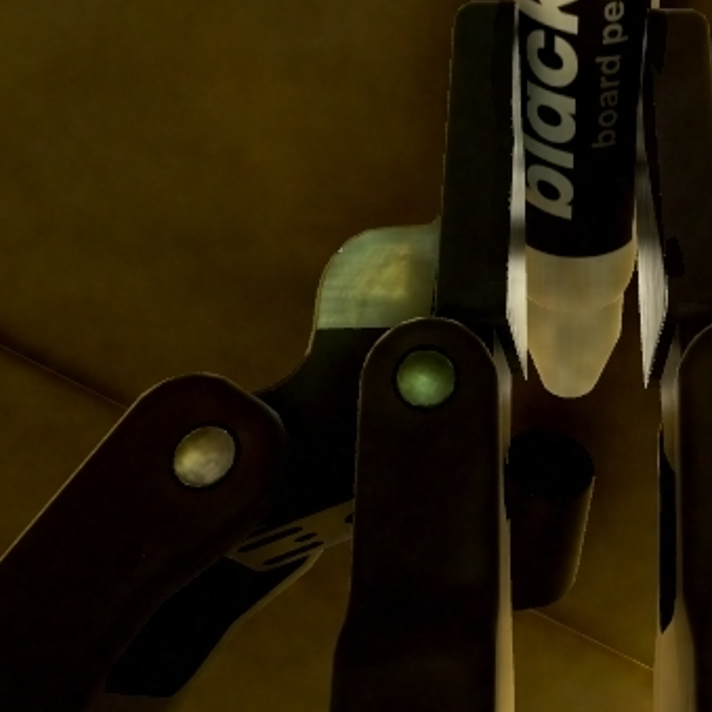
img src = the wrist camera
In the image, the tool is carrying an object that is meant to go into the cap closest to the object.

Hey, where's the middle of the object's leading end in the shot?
(569, 379)
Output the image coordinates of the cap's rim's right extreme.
(593, 476)
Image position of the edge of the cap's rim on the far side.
(556, 433)
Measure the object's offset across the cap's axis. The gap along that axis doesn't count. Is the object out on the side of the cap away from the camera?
Yes
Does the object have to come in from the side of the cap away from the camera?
Yes
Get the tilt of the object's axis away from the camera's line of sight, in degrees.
48°
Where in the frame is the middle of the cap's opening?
(547, 464)
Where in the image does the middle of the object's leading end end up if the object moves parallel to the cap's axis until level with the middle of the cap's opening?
(549, 453)
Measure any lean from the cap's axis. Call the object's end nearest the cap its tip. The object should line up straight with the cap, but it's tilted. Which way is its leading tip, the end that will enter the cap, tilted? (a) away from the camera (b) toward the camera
a
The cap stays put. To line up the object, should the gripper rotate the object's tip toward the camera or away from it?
Rotate the tip 4° toward the camera.
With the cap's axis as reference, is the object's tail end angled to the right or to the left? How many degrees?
Left, 10°
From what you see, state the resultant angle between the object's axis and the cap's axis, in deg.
10°
